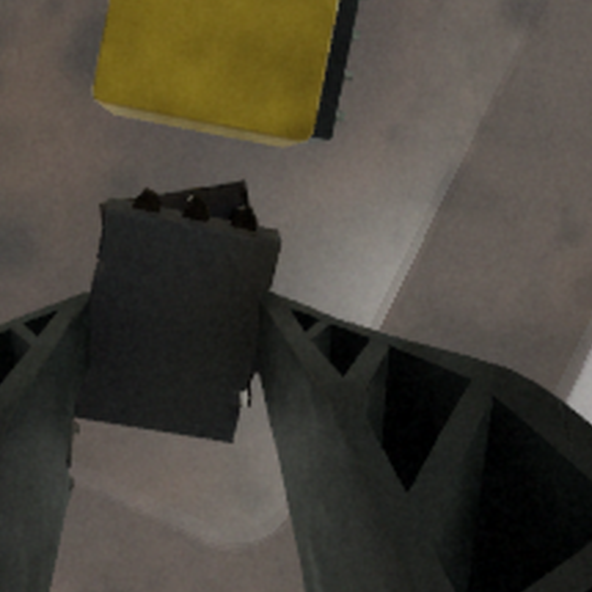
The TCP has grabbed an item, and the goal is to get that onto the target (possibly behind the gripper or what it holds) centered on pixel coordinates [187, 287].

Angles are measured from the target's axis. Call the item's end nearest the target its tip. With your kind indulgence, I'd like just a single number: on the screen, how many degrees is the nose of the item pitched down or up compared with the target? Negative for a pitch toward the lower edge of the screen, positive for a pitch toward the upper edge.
+15°
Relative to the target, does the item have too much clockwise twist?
Yes.
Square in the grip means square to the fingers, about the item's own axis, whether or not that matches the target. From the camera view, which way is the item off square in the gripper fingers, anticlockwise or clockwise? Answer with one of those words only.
clockwise
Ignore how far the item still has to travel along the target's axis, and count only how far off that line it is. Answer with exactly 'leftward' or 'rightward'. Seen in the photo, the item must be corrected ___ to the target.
rightward
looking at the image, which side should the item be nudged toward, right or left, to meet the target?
right
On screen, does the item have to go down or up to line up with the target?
Up
